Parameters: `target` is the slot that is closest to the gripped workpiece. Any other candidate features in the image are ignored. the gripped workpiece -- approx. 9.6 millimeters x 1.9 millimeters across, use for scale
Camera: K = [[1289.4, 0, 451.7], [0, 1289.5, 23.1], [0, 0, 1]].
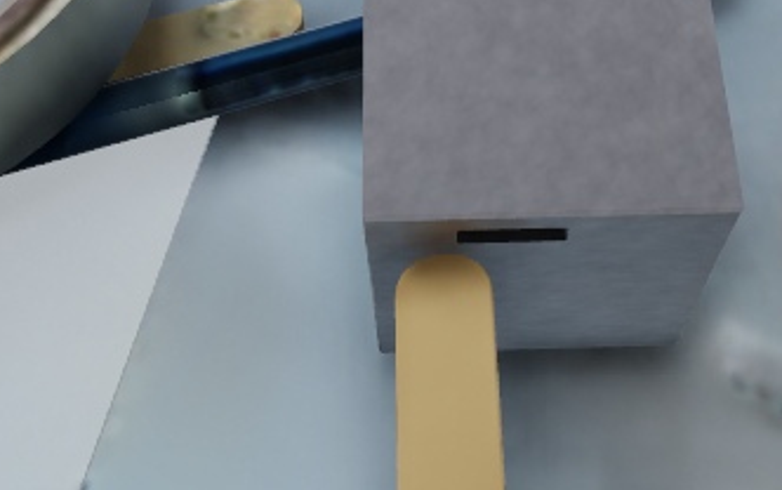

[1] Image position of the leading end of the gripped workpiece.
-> (442, 258)
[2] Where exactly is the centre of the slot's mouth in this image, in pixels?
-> (512, 235)
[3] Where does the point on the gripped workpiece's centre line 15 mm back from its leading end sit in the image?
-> (448, 401)
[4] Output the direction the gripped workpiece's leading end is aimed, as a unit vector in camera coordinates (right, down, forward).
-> [-0.04, -0.79, 0.62]
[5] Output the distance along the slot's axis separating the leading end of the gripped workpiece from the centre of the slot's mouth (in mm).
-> 0.9 mm
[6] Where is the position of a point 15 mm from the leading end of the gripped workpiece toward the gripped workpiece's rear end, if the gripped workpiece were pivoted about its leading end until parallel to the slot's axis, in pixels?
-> (447, 407)
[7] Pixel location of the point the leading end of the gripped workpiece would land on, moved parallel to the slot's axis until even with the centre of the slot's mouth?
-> (442, 249)
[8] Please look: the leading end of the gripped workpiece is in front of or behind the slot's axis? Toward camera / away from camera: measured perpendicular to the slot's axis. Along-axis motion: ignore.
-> behind
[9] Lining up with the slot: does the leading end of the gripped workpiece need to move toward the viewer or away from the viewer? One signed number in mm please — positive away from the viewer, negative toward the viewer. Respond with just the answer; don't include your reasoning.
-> -2.9
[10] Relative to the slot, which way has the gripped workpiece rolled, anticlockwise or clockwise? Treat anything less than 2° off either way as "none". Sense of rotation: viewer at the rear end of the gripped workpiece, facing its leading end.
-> anticlockwise
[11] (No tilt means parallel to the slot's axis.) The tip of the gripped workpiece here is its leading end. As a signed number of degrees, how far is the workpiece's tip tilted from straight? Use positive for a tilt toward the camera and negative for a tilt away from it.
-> -6°
